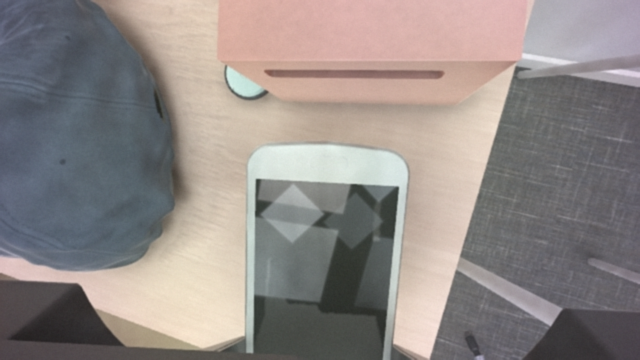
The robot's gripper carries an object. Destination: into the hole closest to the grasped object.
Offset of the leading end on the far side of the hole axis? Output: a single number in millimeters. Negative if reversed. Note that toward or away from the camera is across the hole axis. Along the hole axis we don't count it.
0

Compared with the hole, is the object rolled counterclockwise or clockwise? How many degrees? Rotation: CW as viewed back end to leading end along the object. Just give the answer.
clockwise, 9 deg

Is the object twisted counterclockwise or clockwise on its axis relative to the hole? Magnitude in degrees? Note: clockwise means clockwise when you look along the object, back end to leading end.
clockwise, 9 deg

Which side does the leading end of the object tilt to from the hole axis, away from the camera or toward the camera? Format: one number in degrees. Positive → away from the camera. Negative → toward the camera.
-6

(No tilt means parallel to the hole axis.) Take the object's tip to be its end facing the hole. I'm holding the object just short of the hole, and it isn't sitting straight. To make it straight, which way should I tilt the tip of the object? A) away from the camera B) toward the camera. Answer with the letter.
A
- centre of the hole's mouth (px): [350, 74]
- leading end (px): [329, 140]
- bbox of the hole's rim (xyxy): [264, 69, 444, 79]
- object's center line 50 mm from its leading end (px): [323, 255]
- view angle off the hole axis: 75 deg
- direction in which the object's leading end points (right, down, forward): [0.05, -0.98, -0.17]
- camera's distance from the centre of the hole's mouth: 13.2 cm

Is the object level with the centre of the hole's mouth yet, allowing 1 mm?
no
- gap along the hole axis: 27 mm
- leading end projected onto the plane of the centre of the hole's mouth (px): [333, 73]
